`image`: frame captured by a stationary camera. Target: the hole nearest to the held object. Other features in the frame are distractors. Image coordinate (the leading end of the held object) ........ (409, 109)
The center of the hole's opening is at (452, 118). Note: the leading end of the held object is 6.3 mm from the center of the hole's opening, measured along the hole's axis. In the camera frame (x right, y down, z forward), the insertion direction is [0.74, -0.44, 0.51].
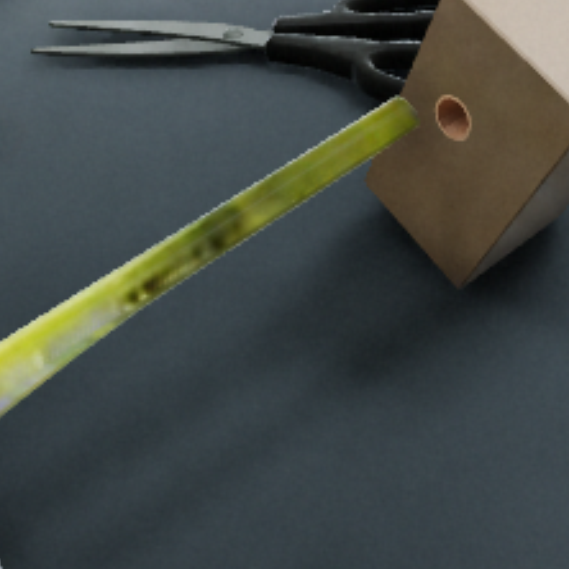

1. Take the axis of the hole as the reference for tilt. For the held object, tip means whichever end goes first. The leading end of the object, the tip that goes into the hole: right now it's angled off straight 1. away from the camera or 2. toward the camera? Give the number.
2
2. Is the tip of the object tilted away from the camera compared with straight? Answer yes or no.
no
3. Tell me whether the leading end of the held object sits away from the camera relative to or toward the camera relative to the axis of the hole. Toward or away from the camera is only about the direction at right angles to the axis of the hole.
Away
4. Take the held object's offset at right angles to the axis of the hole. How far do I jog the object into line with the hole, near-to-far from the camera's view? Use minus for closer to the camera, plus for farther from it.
-3.0 mm
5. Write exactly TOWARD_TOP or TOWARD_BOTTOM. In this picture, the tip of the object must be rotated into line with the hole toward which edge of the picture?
TOWARD_BOTTOM
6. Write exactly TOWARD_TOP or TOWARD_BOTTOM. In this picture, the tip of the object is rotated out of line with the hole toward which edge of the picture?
TOWARD_TOP
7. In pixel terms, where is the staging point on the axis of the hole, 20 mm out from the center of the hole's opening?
(379, 158)
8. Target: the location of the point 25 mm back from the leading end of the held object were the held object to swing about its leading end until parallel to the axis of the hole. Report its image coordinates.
(311, 161)
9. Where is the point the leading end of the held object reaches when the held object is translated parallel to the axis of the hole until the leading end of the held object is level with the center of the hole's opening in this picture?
(431, 98)
